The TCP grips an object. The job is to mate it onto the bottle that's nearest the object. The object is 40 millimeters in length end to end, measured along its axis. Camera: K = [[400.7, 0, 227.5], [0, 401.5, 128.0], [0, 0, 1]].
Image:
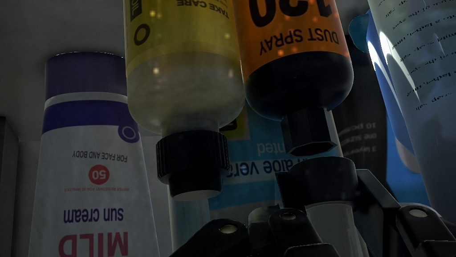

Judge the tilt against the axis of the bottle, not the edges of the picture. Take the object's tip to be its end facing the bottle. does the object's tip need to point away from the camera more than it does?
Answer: no

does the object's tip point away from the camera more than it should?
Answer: yes

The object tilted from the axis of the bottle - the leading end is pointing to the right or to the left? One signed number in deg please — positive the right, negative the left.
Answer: +3

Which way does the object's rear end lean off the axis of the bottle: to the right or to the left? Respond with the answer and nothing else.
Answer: left

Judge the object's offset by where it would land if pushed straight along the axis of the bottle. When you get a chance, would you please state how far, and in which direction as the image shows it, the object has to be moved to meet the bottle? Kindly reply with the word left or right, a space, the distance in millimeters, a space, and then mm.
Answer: left 2 mm

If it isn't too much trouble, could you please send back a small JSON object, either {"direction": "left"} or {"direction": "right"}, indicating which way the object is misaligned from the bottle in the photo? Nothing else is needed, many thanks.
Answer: {"direction": "right"}
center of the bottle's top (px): [311, 149]
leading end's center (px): [320, 168]
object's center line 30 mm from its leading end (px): [333, 244]
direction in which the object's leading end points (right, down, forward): [-0.04, -0.89, 0.46]
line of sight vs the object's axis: 70°
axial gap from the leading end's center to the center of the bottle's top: 8 mm
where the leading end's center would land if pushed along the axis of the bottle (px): [316, 148]
